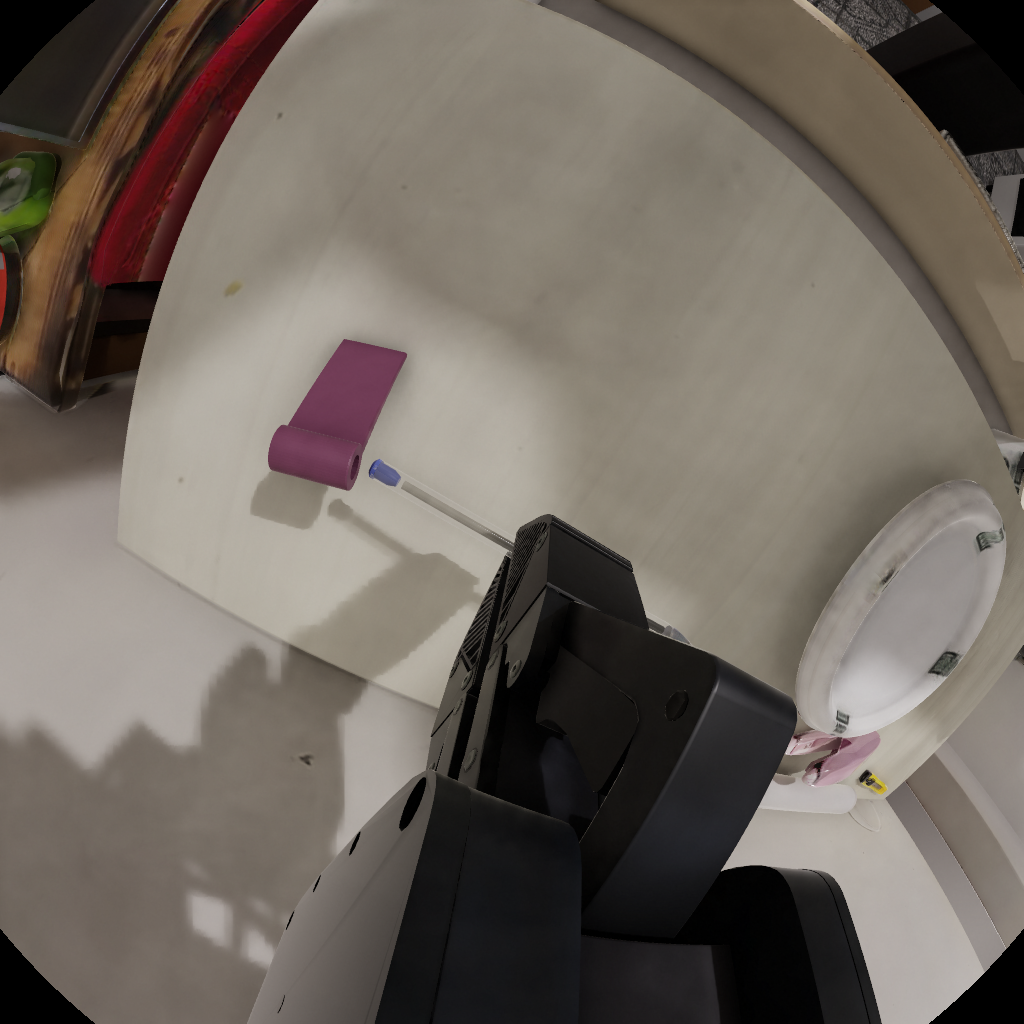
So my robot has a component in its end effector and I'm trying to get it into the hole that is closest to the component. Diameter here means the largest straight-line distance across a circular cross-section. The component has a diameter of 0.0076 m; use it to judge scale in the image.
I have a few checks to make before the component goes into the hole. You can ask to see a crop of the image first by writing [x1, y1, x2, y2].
[340, 400, 490, 550]
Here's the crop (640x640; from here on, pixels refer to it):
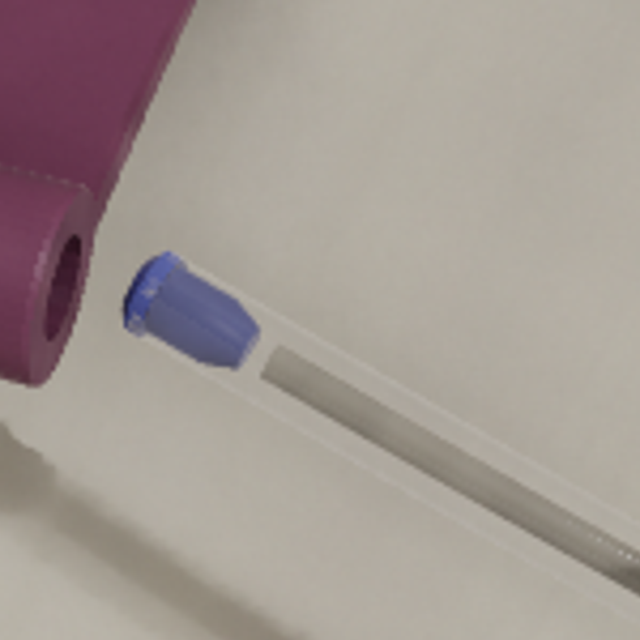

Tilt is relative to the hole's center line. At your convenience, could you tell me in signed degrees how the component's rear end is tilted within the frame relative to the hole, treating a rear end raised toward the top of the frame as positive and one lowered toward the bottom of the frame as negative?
-15°

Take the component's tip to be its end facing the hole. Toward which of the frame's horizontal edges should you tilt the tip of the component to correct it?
Toward the bottom edge

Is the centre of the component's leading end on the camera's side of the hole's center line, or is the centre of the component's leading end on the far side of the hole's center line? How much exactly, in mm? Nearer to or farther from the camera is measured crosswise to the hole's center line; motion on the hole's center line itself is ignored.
far side, 7 mm

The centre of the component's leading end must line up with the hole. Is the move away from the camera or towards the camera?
towards

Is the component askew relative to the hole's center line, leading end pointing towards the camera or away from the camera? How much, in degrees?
away, 2°

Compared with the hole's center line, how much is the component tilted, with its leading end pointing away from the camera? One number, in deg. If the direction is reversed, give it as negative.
2

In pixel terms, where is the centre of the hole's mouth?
(62,287)

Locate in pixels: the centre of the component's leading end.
(137,284)

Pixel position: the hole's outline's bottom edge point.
(49,342)

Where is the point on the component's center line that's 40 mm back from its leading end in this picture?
(551,524)

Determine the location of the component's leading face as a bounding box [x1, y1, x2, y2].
[113, 244, 162, 323]

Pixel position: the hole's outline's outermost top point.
(77,233)

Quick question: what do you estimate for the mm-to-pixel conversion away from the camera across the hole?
2.8

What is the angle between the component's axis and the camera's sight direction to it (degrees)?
78°

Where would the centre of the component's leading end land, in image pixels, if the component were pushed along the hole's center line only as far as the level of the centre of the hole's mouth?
(86,271)

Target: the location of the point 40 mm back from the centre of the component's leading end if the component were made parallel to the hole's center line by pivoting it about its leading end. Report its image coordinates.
(599,404)
